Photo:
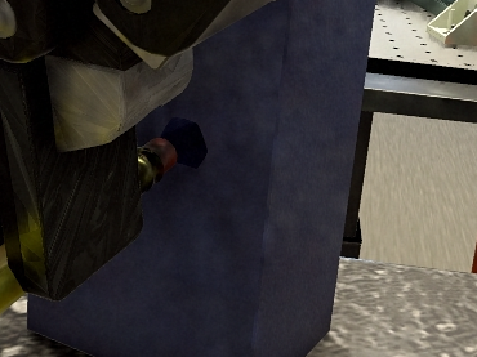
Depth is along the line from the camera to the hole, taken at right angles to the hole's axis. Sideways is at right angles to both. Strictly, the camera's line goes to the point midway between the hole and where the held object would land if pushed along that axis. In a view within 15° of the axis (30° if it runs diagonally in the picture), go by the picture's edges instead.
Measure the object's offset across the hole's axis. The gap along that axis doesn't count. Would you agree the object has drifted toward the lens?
No

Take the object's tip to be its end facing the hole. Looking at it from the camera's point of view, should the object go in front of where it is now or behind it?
front

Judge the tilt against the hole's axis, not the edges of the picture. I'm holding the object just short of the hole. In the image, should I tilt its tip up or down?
Down
